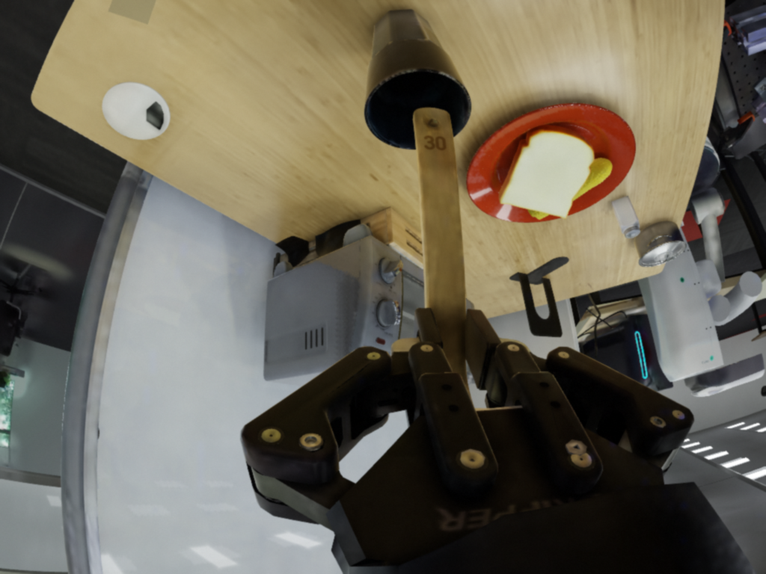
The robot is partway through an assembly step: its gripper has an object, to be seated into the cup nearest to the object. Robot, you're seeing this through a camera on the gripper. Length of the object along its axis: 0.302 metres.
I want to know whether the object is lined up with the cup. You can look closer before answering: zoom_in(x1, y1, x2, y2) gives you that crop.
zoom_in(310, 0, 550, 240)
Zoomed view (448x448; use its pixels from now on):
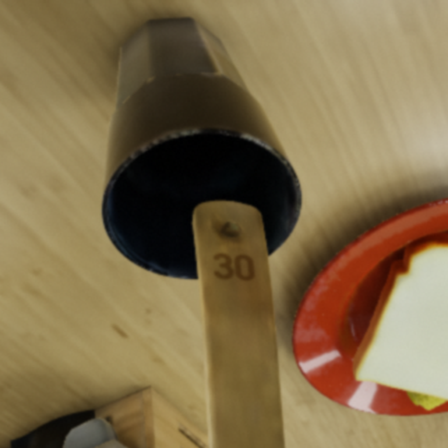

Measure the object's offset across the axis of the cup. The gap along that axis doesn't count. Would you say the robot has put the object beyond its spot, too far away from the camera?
No

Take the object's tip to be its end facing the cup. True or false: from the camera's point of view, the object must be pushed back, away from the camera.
True

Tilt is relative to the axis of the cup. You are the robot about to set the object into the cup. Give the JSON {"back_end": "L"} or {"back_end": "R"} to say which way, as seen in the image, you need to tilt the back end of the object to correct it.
{"back_end": "R"}

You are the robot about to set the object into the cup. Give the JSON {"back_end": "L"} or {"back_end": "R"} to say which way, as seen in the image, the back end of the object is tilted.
{"back_end": "L"}

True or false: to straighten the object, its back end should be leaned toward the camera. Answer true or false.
true

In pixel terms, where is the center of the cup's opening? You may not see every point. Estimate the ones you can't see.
(203,211)

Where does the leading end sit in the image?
(224,207)

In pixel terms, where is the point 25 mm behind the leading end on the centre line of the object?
(229,256)

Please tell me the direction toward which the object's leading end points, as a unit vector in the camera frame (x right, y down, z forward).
[0.01, -0.94, 0.33]

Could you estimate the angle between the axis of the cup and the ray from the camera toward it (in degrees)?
40

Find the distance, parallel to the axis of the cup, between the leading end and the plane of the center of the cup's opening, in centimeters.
1.11 cm

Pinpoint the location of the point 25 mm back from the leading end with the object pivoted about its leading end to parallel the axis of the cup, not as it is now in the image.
(234,253)

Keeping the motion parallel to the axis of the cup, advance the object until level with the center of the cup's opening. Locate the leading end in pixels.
(220,189)
